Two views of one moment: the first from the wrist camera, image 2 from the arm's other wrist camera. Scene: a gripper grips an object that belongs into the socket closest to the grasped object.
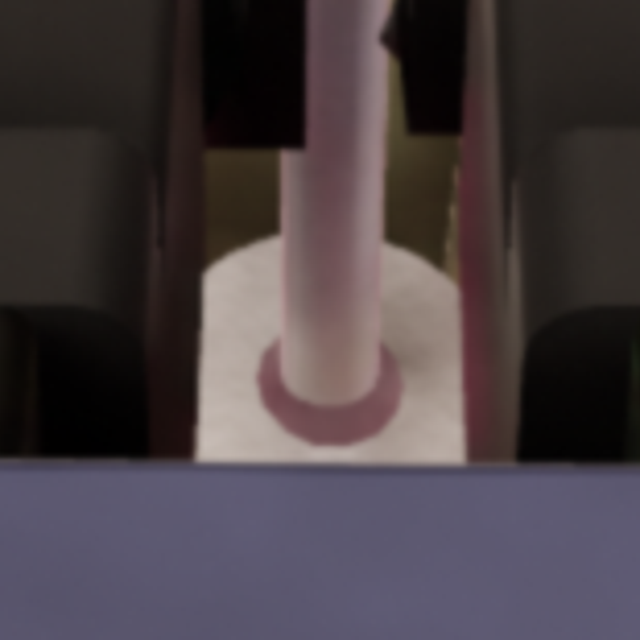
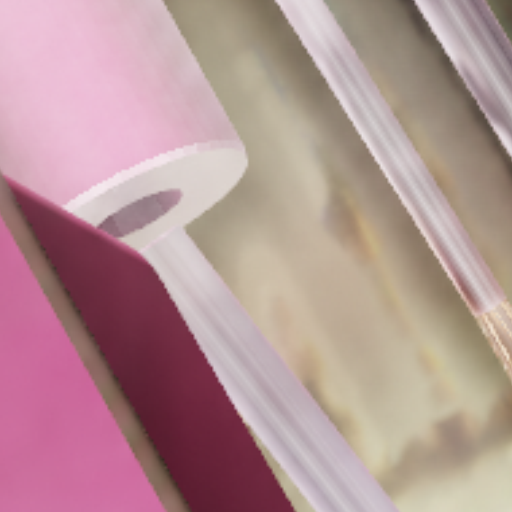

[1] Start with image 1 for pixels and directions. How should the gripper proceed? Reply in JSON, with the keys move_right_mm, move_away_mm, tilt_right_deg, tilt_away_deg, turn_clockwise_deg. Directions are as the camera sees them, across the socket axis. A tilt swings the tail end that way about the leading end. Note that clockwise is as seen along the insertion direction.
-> {"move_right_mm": 0.1, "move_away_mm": 1.0, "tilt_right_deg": 7, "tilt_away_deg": -18, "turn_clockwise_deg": 0}
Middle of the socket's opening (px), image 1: (329, 382)
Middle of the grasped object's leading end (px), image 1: (329, 373)
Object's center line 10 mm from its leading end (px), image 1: (330, 214)
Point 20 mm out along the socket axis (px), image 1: (367, 164)
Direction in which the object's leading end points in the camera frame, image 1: [0.00, 0.84, 0.54]
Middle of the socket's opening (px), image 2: (136, 216)
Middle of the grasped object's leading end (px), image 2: (151, 243)
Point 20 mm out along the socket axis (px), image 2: (273, 462)
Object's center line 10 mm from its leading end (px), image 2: (239, 356)
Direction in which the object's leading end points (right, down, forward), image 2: [-0.58, -0.78, -0.26]
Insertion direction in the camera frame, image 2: [-0.49, -0.87, 0.06]
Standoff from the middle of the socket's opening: 3 mm
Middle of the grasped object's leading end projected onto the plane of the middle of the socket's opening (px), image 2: (134, 212)
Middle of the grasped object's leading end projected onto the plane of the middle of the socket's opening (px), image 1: (324, 399)
